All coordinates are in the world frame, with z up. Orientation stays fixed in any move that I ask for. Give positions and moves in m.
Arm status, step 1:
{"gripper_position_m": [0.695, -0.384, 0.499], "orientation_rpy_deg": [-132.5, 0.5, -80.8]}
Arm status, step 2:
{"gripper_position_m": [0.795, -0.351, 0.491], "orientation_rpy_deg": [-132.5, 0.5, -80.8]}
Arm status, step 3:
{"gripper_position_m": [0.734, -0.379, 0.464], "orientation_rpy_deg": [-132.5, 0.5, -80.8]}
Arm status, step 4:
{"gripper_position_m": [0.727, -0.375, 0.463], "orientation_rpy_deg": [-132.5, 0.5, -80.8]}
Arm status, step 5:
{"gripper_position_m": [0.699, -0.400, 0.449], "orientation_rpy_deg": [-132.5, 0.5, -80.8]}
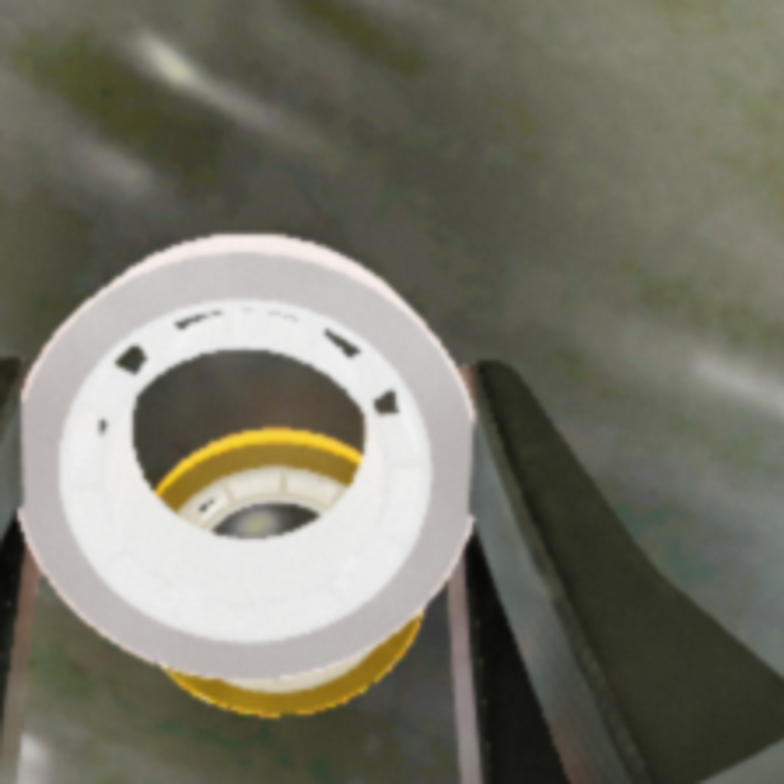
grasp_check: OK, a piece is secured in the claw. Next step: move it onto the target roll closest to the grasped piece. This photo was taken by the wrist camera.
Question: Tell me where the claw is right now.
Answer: [0.699, -0.400, 0.449]
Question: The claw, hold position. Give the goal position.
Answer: [0.699, -0.400, 0.449]
